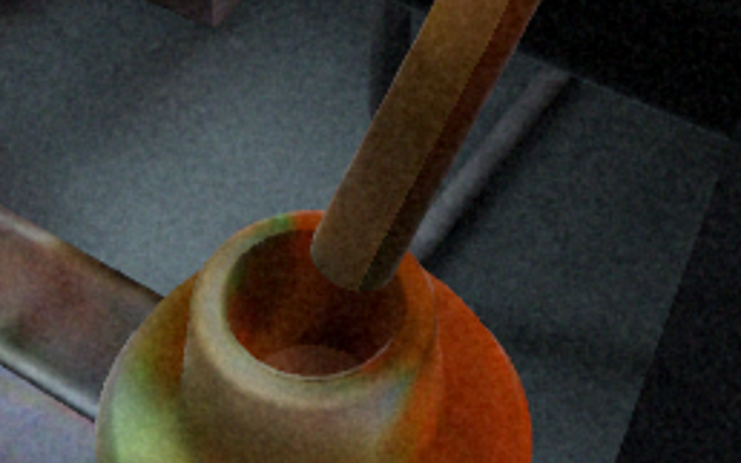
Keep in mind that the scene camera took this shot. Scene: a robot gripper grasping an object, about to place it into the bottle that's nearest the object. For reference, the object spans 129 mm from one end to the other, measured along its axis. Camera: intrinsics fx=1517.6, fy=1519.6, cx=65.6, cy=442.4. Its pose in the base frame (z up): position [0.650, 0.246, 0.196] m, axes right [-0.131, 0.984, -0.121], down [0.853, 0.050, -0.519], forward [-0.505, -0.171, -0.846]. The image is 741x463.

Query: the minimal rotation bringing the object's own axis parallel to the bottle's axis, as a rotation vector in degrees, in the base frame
[14, 9, 0]
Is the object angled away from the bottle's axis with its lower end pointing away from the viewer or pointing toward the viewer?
Toward
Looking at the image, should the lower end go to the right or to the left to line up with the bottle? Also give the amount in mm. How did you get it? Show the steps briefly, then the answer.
Lower end at [349, 265], bottle at [312, 301]
Gap along the axis ≈ 7.0 mm
Pushed straight in, it lands at [346, 319]
Its miss has a component of 34.7 px to the right
Scale that way ≈ 12.32 px/mm
Offset = 34.7 / 12.32 = 2.8 mm
Answer: 2.8 mm left
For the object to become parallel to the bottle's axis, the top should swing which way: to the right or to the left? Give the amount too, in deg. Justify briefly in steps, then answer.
Lower end at [349, 265]
20 mm back along its center line: [433, 57]
If it were straight, that would be at [360, 80]
The difference has a component of 73.3 px to the right
At about 15.17 px/mm, that's 73.3 / 15.17 = 4.8 mm
Its top leans asin(4.8 / 20) = 14° that way, so its lower end points to the left
Answer: 14 degrees left
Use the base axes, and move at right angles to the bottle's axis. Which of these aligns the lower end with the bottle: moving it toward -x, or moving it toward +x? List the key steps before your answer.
Move to the right ≈ -2.8 mm, along [-0.01, 1.00, 0.00]
Move away from the viewer ≈ 1.7 mm, along [-1.00, -0.01, 0.00]
x: -2.8 × -0.01 + 1.7 × -1.0 = -1.7 mm
Answer: -x
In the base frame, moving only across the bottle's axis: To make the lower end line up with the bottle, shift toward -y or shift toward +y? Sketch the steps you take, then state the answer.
Move to the right ≈ -2.8 mm, along [-0.01, 1.00, 0.00]
Move away from the viewer ≈ 1.7 mm, along [-1.00, -0.01, 0.00]
y: -2.8 × 1.0 + 1.7 × -0.01 = -2.8 mm
Answer: -y
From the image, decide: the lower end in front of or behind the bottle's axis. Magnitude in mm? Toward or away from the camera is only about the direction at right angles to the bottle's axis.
1.7 mm in front
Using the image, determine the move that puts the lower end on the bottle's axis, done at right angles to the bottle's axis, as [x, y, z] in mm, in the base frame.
[-1.6, -2.8, 0.0]
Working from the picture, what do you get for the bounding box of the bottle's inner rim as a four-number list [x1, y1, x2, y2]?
[226, 232, 401, 375]
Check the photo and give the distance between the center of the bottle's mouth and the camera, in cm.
12.8 cm
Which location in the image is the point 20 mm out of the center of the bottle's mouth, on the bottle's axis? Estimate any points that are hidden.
[317, 134]
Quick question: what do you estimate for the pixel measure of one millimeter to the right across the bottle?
12.2
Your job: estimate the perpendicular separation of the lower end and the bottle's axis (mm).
3.3
